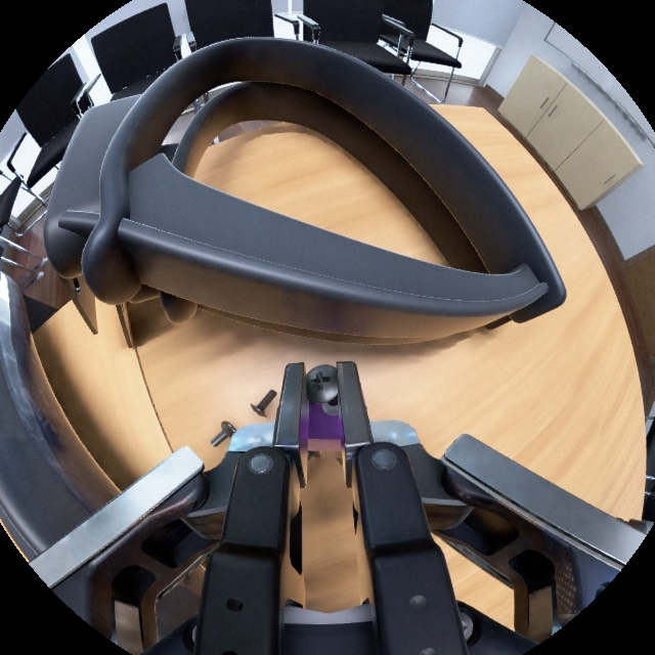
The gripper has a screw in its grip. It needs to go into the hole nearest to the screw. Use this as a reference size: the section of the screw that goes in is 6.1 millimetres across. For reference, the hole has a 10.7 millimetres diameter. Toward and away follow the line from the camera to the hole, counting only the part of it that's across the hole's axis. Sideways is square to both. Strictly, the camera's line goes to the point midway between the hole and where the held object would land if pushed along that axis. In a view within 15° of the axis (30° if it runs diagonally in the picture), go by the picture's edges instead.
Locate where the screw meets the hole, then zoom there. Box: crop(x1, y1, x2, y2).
crop(290, 340, 400, 450)
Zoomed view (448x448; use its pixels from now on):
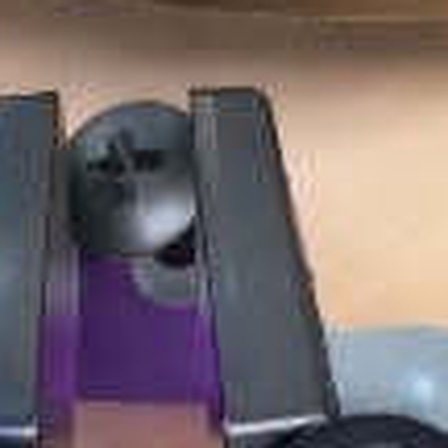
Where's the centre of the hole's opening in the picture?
(179, 258)
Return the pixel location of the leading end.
(185, 244)
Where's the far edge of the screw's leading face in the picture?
(172, 219)
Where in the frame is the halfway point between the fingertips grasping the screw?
(132, 178)
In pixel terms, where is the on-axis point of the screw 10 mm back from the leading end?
(153, 205)
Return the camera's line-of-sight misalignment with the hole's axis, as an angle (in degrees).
24
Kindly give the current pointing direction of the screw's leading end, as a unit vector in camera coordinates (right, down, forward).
[0.31, 0.58, 0.75]
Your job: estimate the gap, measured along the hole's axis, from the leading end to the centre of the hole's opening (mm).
18
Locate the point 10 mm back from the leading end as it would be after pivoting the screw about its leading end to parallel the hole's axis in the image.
(164, 202)
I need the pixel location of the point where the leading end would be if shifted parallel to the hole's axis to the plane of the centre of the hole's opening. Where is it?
(214, 303)
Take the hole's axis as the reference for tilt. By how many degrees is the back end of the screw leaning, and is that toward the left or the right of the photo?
6°, toward the left.
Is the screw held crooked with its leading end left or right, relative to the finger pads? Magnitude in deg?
17 deg right
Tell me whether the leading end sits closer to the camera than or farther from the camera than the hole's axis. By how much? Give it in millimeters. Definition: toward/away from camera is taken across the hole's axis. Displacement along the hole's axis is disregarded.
7 mm closer
